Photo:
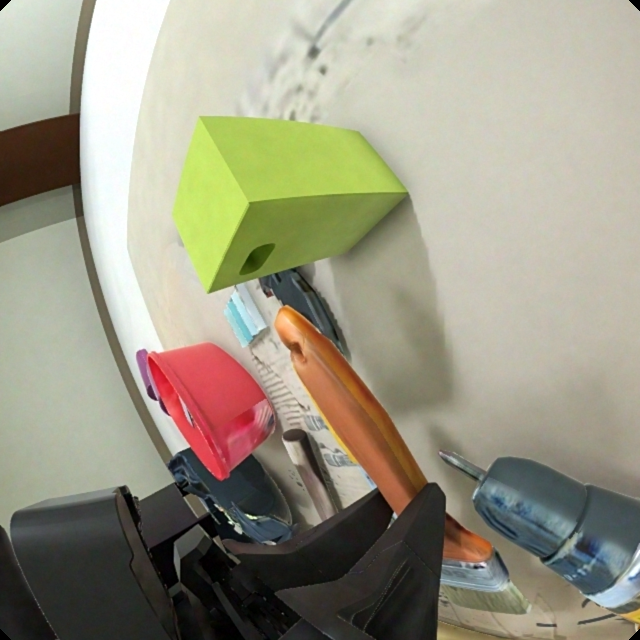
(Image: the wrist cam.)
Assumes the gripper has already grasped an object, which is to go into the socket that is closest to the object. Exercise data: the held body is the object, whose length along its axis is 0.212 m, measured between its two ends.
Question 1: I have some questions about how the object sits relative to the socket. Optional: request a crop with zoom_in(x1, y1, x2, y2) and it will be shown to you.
zoom_in(70, 180, 410, 520)
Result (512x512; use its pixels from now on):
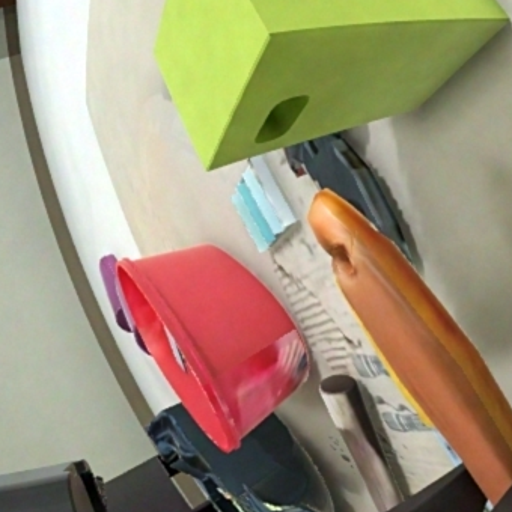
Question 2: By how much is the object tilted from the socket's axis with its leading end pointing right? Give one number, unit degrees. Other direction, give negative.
-4
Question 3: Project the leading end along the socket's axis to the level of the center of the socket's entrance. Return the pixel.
(274, 114)
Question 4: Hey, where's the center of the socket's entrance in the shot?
(280, 120)
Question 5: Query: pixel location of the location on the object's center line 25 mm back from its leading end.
(371, 275)
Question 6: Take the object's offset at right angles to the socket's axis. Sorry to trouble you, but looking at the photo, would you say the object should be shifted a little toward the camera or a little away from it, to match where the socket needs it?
away
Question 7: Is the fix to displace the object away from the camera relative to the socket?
Yes
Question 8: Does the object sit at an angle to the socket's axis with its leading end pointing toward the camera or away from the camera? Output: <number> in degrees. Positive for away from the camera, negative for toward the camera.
-3
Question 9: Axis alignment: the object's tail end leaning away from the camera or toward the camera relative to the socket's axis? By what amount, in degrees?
3° away
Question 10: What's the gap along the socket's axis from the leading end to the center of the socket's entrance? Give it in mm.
25.2 mm
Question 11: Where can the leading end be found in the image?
(318, 193)
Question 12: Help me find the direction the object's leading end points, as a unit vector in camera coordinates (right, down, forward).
[-0.55, -0.83, 0.06]
